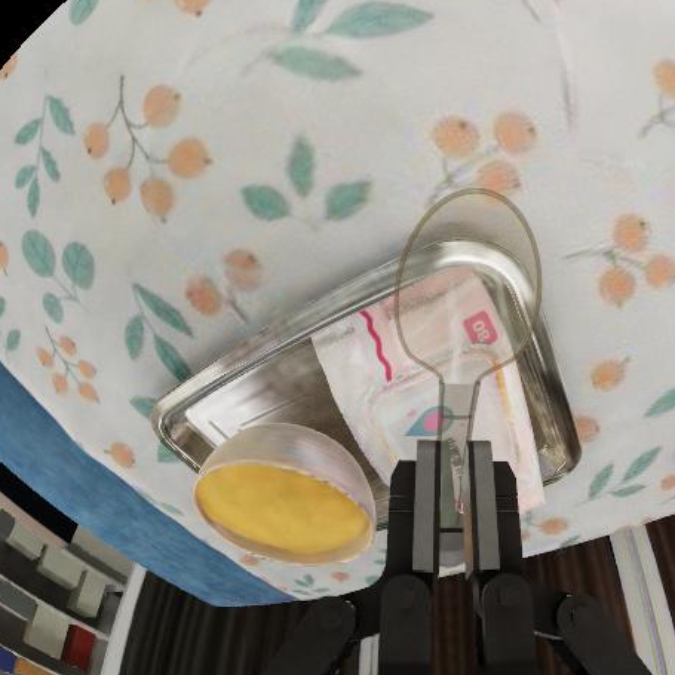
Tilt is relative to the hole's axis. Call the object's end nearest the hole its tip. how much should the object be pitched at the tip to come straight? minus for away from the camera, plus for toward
+7°
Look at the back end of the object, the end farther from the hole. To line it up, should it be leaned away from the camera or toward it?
Away
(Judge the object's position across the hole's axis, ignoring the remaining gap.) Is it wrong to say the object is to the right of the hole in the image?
Yes
